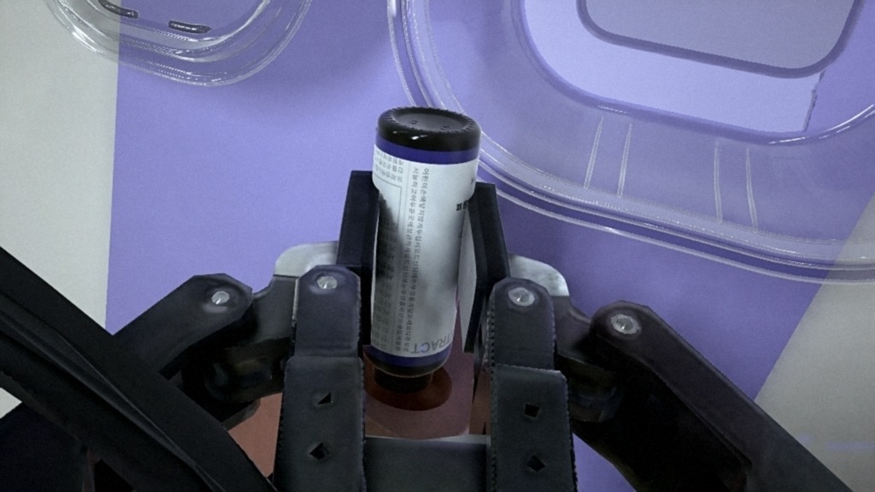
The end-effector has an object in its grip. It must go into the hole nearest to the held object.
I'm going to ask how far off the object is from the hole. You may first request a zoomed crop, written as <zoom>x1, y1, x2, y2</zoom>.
<zoom>170, 0, 600, 430</zoom>
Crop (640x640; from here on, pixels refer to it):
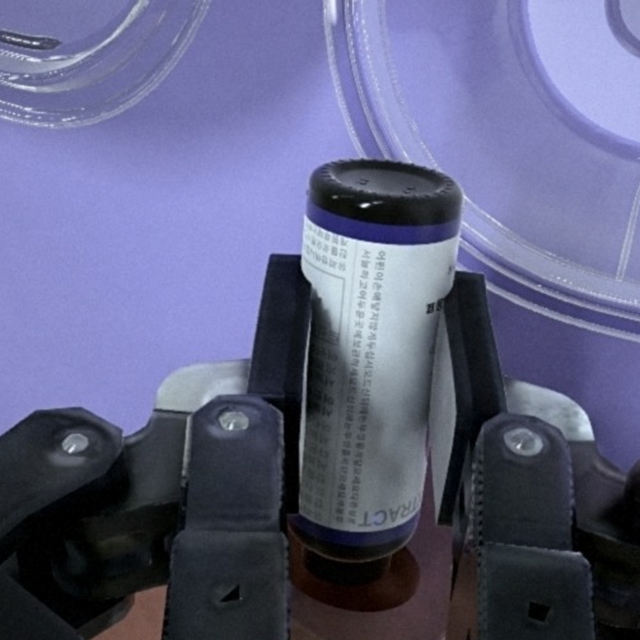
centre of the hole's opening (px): (348, 560)
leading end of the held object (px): (346, 557)
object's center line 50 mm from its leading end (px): (374, 300)
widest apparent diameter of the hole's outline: 150 px
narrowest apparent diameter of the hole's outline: 90 px
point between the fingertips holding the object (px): (372, 312)
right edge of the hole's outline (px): (420, 582)
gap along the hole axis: 2.4 mm
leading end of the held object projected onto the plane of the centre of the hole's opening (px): (343, 568)
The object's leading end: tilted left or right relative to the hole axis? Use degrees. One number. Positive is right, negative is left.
8
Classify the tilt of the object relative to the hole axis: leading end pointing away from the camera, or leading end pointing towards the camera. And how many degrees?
away, 1 degree
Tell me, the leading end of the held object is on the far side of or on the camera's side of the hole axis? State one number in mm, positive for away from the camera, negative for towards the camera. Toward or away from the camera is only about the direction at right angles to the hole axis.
-2.5
